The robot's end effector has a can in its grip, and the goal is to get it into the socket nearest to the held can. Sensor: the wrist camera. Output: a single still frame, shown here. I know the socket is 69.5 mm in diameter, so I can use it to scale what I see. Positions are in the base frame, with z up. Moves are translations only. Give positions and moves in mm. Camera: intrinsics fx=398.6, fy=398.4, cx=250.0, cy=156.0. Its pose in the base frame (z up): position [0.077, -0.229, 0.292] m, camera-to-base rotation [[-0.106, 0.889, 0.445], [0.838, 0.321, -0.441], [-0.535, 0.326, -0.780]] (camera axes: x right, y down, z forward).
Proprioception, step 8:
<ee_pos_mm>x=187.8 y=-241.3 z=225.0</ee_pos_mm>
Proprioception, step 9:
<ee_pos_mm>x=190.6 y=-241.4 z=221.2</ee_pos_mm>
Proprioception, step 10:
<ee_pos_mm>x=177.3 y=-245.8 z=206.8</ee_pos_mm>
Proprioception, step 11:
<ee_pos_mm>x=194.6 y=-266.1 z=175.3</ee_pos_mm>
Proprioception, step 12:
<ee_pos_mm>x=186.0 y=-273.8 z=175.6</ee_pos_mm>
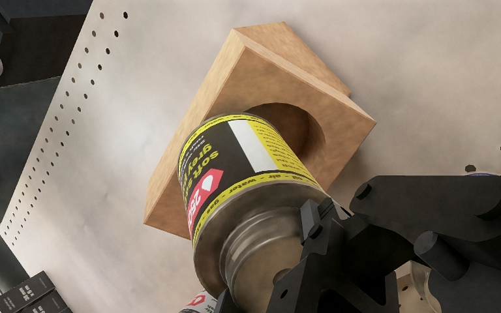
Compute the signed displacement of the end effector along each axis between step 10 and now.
x=8.7 y=-28.0 z=-31.2
